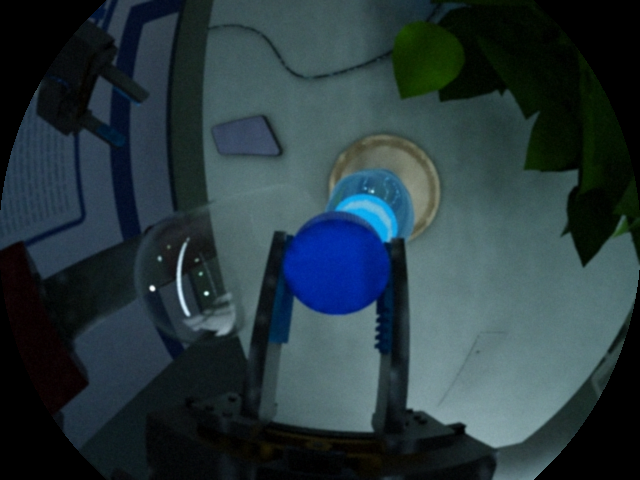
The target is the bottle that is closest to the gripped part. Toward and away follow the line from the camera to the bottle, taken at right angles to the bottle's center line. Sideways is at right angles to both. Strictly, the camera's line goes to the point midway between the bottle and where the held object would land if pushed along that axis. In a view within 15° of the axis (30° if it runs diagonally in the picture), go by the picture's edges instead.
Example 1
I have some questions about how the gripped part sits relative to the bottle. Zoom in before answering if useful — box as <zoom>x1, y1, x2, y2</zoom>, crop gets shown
<zoom>260, 190, 420, 350</zoom>
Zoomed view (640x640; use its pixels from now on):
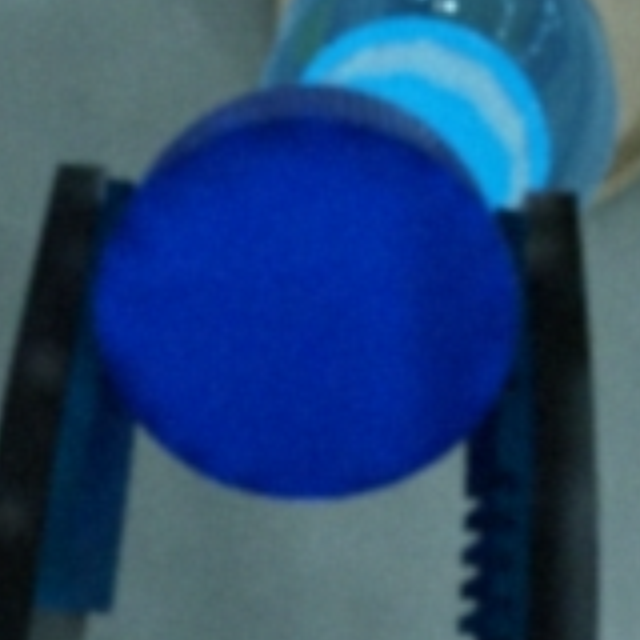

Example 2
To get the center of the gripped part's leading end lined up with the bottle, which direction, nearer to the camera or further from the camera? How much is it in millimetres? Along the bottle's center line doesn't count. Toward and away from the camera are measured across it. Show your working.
Leading end at (311, 256), bottle at (393, 192)
Gap along the axis ≈ 20.8 mm
Pushed straight on, it lands at (348, 197)
Its miss has a component of 27.0 px further from the camera
Scale that way ≈ 6.91 px/mm
Offset = 27.0 / 6.91 = 3.9 mm
Answer: 3.9 mm nearer

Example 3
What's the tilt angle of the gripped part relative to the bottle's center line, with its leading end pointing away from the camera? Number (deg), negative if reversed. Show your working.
Leading end at (311, 256)
20 mm back along its center line: (304, 335)
If it were straight, that would be at (258, 336)
The difference has a component of 21.2 px nearer to the camera
At about 8.99 px/mm, that's 21.2 / 8.99 = 2.4 mm
Its rear end leans asin(2.4 / 20) = 7° that way, so its leading end points further from the camera
Answer: 7

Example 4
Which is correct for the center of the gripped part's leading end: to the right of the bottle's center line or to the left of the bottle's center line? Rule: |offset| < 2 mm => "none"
left
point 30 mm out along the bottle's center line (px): (346, 283)
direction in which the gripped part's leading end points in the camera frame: [0.10, -0.31, 0.94]
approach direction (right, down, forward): [0.32, -0.32, 0.89]
